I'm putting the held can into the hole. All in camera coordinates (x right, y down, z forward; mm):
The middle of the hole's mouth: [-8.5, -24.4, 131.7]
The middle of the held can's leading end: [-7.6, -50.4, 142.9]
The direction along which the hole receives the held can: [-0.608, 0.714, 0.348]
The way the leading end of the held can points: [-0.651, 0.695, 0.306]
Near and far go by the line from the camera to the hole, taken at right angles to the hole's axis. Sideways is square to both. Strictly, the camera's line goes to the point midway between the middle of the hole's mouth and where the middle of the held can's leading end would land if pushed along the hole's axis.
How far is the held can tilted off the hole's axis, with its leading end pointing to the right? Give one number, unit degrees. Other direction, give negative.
-3
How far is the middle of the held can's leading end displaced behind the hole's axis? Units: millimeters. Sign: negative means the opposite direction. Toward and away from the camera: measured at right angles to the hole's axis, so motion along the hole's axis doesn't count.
20.7
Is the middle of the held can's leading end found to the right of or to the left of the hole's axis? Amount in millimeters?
Left, 11.9 mm
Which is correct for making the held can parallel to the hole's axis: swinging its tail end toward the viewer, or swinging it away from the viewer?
Toward
